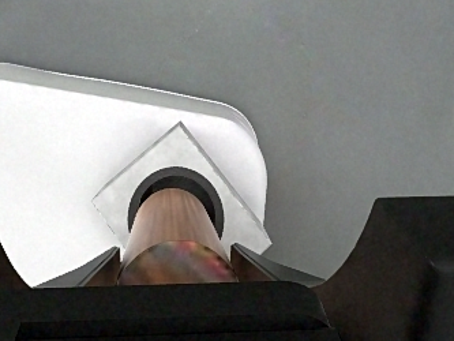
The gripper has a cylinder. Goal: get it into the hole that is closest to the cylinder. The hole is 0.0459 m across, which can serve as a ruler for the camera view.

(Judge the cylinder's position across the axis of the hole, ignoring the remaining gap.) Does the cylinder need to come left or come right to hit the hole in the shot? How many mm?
Right, 1.4 mm

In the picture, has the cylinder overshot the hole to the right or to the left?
It has overshot to the left.

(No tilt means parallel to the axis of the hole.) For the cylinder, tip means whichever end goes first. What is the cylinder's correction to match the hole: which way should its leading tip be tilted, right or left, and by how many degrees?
Right, 3.1 degrees

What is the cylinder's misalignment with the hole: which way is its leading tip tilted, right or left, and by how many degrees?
Left, 3.1 degrees

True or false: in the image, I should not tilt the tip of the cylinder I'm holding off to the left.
True

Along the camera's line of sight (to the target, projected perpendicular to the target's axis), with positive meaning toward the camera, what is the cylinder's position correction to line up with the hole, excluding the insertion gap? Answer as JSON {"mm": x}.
{"mm": 5.7}

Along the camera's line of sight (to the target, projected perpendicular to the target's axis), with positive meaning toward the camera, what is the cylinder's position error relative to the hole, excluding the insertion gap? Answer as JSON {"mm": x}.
{"mm": -5.7}

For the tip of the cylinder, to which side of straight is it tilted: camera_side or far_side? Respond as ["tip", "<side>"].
["tip", "far_side"]

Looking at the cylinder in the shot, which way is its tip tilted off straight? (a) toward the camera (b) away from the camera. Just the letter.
b

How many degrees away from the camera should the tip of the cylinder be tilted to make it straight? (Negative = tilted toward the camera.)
-6.4°
